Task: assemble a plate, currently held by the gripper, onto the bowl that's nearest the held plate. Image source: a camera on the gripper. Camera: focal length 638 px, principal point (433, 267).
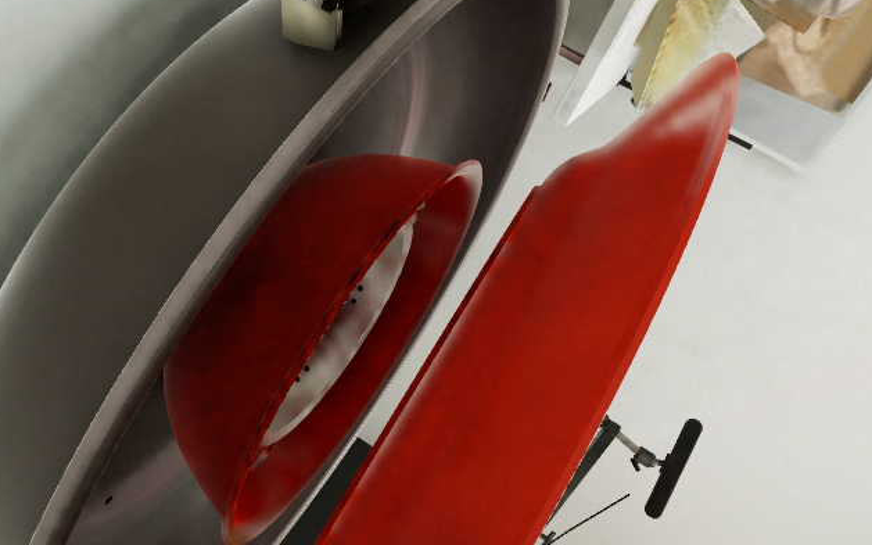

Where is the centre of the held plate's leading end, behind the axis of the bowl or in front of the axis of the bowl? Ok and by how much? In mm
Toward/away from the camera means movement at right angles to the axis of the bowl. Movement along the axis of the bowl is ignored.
Can't tell exactly from this view: probably between 32.0 mm in front and 19.0 mm in front. I'd look again from closer, or from another side.

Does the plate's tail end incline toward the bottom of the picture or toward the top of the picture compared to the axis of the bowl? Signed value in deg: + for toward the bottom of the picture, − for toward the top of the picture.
-1

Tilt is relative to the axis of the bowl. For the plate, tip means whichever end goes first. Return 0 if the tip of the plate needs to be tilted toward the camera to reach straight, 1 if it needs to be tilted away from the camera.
1

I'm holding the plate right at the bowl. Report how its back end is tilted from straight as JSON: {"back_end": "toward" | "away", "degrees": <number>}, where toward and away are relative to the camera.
{"back_end": "away", "degrees": 4}

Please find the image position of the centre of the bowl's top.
(372, 351)

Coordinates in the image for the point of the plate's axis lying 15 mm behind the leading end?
(453, 409)

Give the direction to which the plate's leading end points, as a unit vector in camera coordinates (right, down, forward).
[-0.85, -0.52, 0.08]

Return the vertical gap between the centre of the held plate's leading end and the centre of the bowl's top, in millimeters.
22.6

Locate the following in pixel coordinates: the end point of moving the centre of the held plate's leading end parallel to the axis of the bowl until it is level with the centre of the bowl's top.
(357, 348)

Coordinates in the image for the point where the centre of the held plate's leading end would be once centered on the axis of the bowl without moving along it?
(422, 383)

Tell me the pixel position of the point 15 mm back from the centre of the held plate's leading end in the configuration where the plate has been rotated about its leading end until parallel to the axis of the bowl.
(452, 409)
